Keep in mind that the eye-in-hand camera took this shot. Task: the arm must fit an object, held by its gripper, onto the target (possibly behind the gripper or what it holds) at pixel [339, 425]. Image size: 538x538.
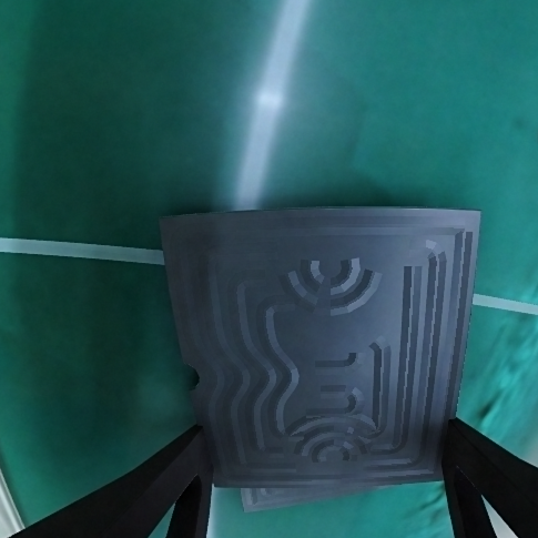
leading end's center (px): (324, 370)
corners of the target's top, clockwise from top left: (215, 326), (460, 305), (416, 482), (243, 513)
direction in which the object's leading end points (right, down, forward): [-0.05, -0.45, 0.89]
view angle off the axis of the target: 46 degrees
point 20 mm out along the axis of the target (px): (358, 470)
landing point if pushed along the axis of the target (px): (311, 341)

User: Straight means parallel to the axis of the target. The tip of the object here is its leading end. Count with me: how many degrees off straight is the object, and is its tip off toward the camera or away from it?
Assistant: 9 degrees, away from the camera.

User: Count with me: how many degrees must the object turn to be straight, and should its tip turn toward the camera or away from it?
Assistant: 9 degrees, toward the camera.

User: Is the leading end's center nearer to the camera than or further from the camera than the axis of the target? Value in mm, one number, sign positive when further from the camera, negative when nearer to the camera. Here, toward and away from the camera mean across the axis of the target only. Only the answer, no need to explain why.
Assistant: -34.3

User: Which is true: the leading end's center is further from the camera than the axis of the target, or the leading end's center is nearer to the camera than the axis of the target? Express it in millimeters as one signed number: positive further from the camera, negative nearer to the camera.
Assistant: -34.3

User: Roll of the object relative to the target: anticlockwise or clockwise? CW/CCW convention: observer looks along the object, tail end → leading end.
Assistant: anticlockwise

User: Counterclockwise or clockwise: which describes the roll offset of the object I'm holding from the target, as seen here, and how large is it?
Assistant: Counterclockwise, 3°.

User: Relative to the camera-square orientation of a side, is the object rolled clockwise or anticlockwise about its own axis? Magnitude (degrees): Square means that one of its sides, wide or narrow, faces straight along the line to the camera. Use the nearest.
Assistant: anticlockwise, 1 degree

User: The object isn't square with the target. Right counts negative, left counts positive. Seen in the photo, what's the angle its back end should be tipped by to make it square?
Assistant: -12°

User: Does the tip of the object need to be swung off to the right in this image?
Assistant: No.
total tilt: 15 degrees
